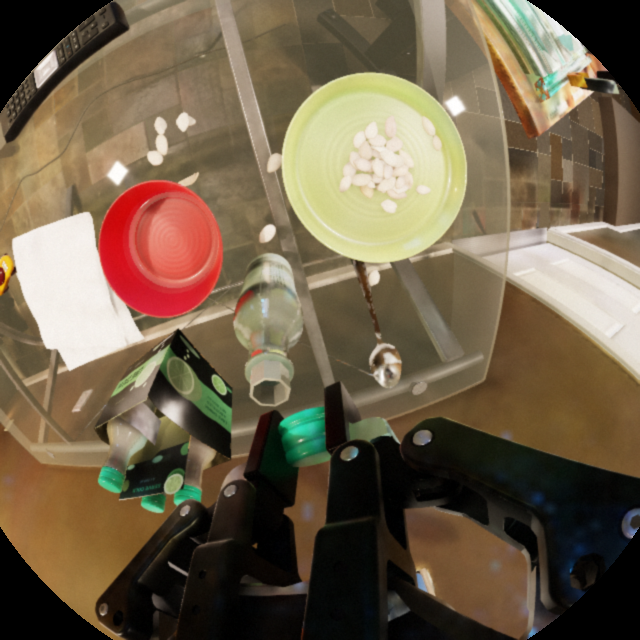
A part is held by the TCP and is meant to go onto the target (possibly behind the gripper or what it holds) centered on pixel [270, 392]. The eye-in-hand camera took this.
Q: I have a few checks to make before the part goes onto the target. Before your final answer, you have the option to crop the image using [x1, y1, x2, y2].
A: [180, 320, 380, 520]
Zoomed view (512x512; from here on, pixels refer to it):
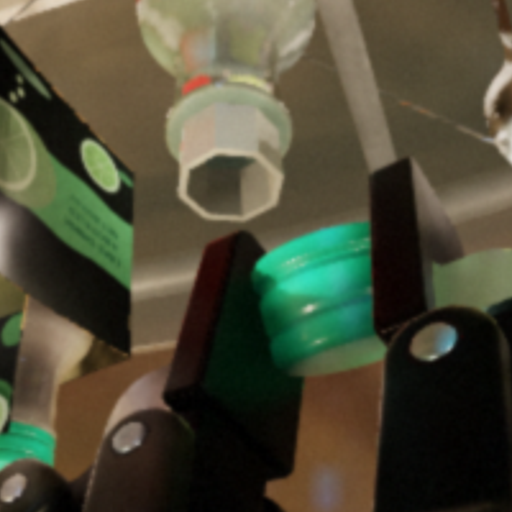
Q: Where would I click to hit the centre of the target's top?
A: [230, 186]
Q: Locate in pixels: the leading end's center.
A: [329, 256]
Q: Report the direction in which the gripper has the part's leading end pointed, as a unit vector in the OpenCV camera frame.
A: [-0.29, -0.72, 0.63]
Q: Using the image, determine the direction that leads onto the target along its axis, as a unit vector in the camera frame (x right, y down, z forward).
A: [-0.17, -0.50, 0.85]
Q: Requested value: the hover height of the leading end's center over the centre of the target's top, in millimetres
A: 23 mm
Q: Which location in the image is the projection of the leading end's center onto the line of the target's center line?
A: [235, 286]
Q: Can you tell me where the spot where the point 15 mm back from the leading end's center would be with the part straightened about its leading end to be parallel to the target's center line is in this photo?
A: [344, 335]
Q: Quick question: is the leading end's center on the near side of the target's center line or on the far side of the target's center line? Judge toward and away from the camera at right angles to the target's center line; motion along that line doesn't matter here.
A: Near side
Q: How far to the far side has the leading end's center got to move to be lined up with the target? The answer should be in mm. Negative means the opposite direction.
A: +6
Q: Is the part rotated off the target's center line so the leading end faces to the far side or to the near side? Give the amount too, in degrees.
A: Near side, 18°
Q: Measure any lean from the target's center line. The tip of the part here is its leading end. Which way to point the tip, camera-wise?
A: Away from the camera.
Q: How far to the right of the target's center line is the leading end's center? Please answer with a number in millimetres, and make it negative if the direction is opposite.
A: +16
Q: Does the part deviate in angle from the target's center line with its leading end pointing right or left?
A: Left
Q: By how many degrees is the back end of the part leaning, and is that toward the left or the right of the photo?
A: 8°, toward the right.
